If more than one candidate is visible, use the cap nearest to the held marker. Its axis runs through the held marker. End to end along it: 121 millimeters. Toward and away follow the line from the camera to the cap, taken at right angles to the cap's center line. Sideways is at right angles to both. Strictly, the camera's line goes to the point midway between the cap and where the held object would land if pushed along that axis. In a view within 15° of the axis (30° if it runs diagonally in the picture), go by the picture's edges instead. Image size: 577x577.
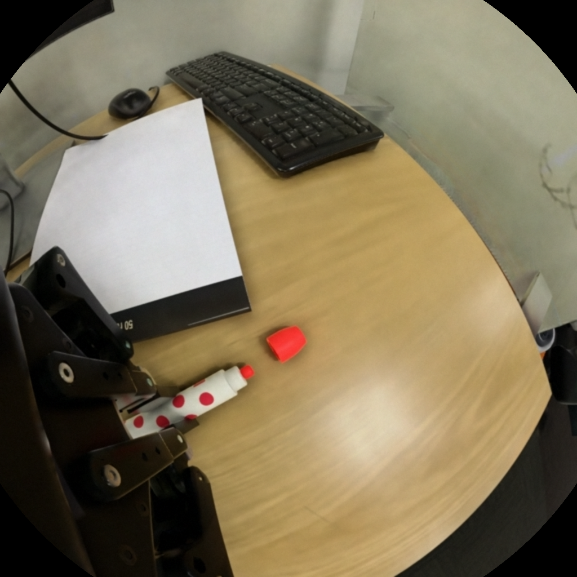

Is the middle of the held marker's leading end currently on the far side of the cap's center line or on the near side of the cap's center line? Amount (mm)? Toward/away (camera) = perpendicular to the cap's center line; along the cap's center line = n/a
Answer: Unclear from this view: somewhere between 17 mm to the near side and 11 mm to the far side. I'd look again from closer, or from another side.
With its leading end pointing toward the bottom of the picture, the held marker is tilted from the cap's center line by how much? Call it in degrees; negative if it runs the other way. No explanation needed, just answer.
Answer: 0
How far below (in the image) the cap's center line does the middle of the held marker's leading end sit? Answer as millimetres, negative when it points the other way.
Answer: 2
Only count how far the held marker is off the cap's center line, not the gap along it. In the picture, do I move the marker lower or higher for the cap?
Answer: Move it higher in the picture.
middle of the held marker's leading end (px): [252, 368]
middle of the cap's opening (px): [274, 350]
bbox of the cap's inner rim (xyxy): [268, 341, 280, 360]
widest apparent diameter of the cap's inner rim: 22 px
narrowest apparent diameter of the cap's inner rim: 2 px
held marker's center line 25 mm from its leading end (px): [215, 390]
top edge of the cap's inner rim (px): [268, 341]
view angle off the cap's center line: 85 degrees
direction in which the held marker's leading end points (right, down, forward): [0.84, -0.48, 0.27]
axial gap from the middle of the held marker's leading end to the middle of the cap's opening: 16 mm
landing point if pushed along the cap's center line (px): [276, 354]
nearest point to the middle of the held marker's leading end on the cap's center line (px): [250, 365]
